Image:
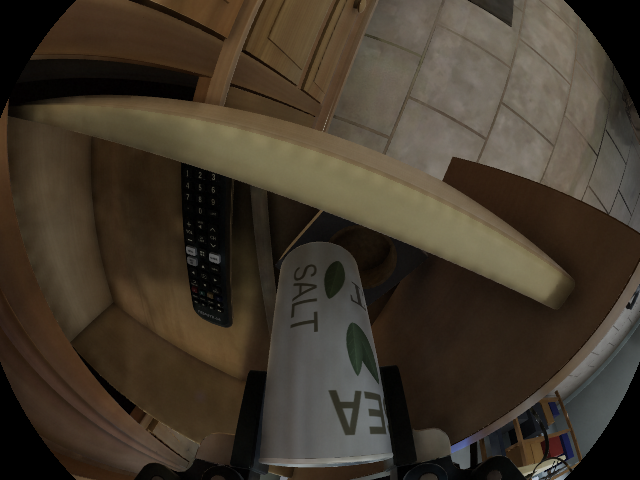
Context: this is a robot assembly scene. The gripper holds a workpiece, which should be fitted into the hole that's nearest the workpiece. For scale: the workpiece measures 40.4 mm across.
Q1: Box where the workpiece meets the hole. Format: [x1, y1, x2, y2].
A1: [120, 90, 510, 480]
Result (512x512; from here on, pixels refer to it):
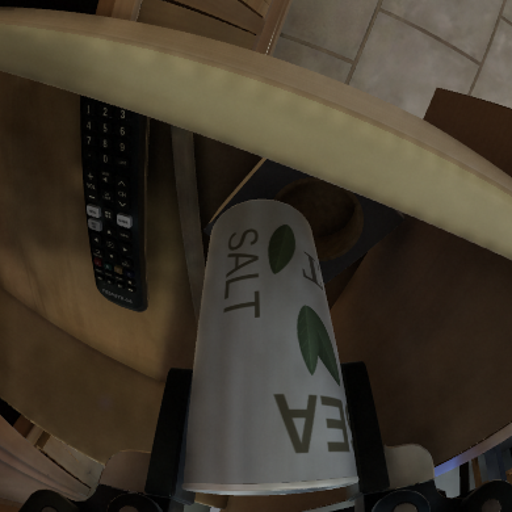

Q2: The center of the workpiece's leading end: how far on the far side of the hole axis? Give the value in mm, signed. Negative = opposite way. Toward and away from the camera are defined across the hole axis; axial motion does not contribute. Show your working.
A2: Leading end at [261, 238], hole at [315, 222]
Gap along the axis ≈ 23.8 mm
Pushed straight in, it lands at [270, 212]
Its miss has a component of 1.3 px to the near side
Scale that way ≈ 1.89 px/mm
Offset = 1.3 / 1.89 = 0.7 mm
=> -0.7

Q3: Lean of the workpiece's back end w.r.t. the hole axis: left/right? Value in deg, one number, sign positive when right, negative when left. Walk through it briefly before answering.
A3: Leading end at [261, 238]
50 mm back along its center line: [265, 350]
If it were straight, that would be at [227, 332]
The difference has a component of 40.8 px right
At about 3.57 px/mm, that's 40.8 / 3.57 = 11.4 mm
Its back end leans asin(11.4 / 50) = 13° that way, so its leading end points left
=> +13

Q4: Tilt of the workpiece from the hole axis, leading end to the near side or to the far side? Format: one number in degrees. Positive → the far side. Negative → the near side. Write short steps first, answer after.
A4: If it were straight, the workpiece would be seen about 34° from end-on
It's seen about 41° from end-on
Its back end leans 41 - 34 = 7° to the far side, so its leading end points to the near side
=> -7
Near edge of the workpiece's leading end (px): [268, 197]
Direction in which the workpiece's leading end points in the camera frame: [-0.03, -0.55, 0.83]
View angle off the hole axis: 29°
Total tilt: 15°
